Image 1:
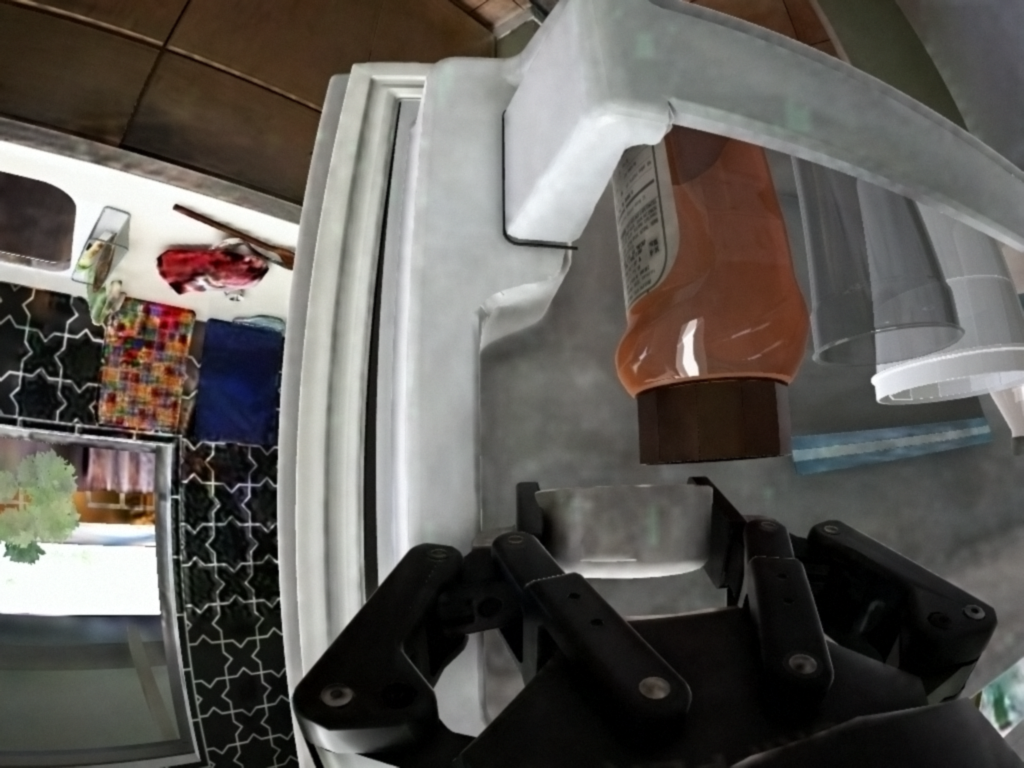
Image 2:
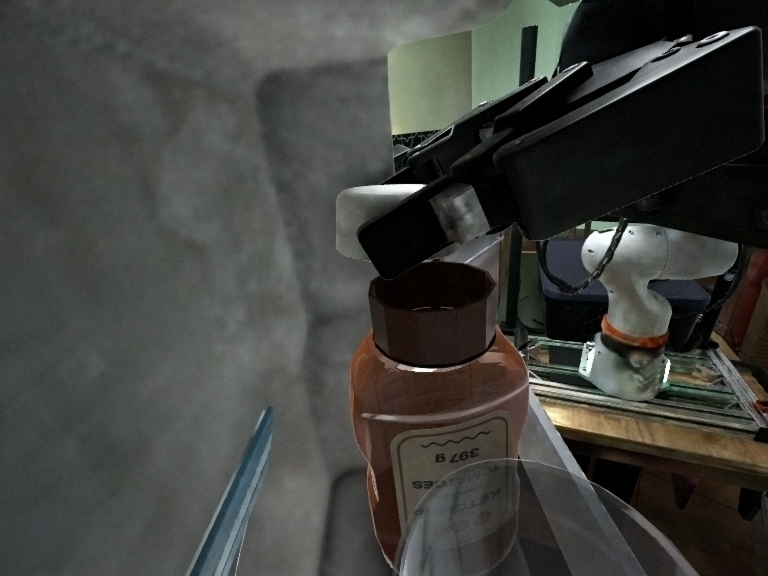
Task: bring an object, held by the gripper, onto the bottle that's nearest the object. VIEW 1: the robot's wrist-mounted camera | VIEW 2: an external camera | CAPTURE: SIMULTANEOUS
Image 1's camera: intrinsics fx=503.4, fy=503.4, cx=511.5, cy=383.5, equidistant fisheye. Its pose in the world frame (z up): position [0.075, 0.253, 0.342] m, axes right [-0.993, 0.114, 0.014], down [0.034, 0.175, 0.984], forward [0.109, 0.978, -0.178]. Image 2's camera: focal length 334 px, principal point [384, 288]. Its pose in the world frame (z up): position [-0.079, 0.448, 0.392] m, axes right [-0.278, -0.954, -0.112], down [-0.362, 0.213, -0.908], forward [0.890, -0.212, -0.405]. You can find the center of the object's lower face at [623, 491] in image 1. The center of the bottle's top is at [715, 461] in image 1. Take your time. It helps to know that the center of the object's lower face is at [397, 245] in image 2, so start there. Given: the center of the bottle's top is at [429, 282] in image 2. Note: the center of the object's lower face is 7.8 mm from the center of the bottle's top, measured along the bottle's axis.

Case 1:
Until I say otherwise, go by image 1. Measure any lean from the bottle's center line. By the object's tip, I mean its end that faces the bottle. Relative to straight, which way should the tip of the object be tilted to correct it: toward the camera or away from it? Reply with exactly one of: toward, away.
toward
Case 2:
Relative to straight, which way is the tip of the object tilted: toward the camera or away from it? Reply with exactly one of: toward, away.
away
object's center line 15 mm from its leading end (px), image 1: [624, 540]
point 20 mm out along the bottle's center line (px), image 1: [716, 526]
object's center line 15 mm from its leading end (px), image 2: [397, 210]
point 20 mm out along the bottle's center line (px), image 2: [426, 230]
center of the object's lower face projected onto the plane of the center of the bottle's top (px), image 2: [399, 261]
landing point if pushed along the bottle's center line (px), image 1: [623, 465]
